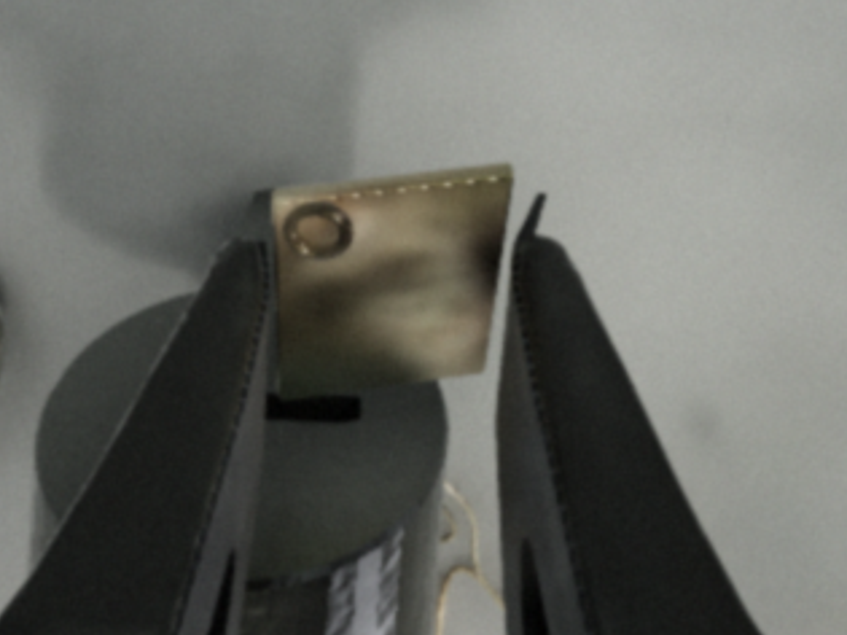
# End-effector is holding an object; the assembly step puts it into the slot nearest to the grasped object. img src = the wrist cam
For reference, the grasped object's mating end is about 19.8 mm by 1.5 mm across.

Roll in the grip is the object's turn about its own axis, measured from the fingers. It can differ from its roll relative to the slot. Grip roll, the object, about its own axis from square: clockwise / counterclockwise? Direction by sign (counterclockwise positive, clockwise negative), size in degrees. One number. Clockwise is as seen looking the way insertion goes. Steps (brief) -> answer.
Across its leading end, its midline runs from [281, 398] to [482, 366]
Square in the fingers, that would run from [282, 379] to [484, 385]
So it's rolled about 10° counterclockwise
Final answer: 10
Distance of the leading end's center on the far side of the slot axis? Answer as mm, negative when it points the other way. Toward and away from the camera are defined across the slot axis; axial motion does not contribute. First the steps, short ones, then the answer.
Leading end at [383, 382], slot at [249, 405]
Gap along the axis ≈ 7.3 mm
Pushed straight in, it lands at [377, 459]
Its miss has a component of 49.4 px towards the camera
Scale that way ≈ 7.96 px/mm
Offset = 49.4 / 7.96 = 6.2 mm
Final answer: -6.2
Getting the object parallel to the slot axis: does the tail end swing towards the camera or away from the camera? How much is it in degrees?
away, 28°
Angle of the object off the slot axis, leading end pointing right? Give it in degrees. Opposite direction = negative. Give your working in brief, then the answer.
Leading end at [383, 382]
20 mm back along its center line: [379, 255]
If it were straight, that would be at [399, 169]
The difference has a component of 19.8 px left
At about 11.55 px/mm, that's 19.8 / 11.55 = 1.7 mm
Its tail end leans asin(1.7 / 20) = 5° that way, so its leading end points right
Final answer: 5
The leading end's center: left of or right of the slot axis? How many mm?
right, 12.5 mm
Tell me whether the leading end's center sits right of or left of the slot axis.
right
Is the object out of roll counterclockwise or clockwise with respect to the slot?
counterclockwise
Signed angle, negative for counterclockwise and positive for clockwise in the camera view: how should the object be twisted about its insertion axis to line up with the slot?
7°
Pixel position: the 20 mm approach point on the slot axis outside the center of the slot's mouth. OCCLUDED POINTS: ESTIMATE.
[263, 205]
